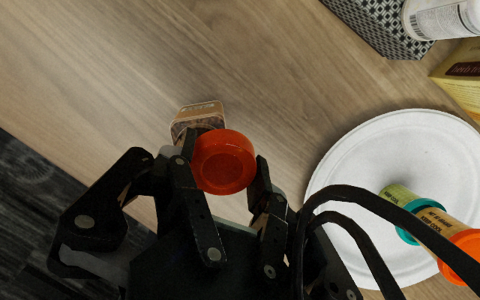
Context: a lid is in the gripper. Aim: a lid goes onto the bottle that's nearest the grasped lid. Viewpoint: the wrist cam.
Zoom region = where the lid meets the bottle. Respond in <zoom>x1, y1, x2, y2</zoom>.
<zoom>130, 70, 310, 250</zoom>
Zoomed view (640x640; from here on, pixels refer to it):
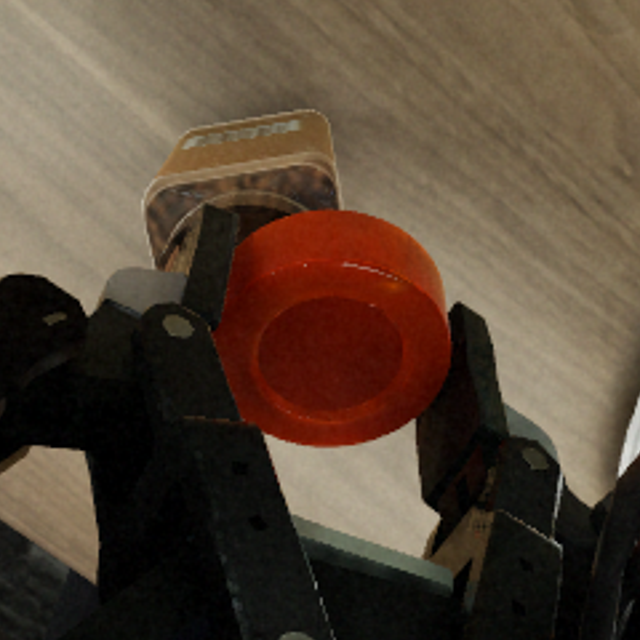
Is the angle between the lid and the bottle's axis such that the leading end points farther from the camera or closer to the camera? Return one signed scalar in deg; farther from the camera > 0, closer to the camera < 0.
-18
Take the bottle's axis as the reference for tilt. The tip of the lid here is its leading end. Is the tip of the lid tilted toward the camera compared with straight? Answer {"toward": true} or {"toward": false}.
{"toward": true}
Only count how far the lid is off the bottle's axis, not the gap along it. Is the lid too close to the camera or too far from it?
Too close
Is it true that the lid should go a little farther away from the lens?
Yes
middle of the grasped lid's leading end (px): (329, 308)
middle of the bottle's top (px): (248, 296)
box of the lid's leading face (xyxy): [212, 208, 444, 396]
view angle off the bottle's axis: 18°
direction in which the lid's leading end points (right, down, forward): [-0.06, -0.57, 0.82]
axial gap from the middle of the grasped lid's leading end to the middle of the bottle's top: 9.0 mm
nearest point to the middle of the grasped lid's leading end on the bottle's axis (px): (246, 310)
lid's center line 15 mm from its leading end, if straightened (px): (331, 334)
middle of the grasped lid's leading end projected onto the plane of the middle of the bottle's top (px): (328, 293)
